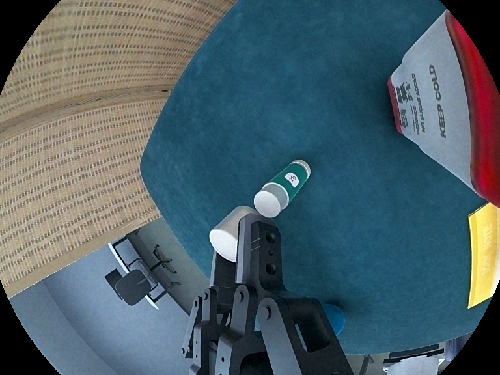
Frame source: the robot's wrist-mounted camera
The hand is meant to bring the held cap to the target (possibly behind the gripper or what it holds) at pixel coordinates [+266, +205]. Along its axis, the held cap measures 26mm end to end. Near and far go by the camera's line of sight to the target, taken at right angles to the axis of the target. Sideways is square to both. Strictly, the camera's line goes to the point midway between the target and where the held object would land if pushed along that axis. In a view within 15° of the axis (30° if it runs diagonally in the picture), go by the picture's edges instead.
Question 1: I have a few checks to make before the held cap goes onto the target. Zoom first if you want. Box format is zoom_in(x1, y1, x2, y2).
zoom_in(200, 150, 300, 250)
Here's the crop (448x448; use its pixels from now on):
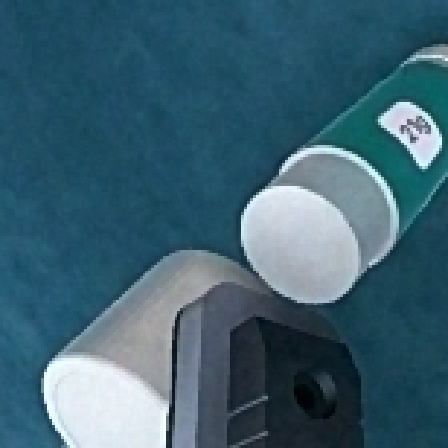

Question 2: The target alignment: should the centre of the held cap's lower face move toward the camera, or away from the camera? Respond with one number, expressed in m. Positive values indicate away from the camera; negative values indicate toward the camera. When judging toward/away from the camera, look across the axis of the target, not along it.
-0.0029

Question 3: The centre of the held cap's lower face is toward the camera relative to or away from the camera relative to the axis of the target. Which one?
away

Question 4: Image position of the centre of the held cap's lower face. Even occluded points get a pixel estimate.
[219, 322]

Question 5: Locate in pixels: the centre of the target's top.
[297, 247]

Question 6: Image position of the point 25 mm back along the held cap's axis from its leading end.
[120, 430]

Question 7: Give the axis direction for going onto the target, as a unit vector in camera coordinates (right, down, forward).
[0.53, -0.38, 0.76]

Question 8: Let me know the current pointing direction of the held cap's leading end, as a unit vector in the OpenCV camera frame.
[0.50, -0.44, 0.75]

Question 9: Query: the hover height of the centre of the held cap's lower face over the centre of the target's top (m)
0.0214 m

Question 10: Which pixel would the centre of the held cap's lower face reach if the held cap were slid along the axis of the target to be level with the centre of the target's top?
[287, 255]

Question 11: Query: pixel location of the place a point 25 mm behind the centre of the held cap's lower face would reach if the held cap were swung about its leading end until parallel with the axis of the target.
[115, 421]
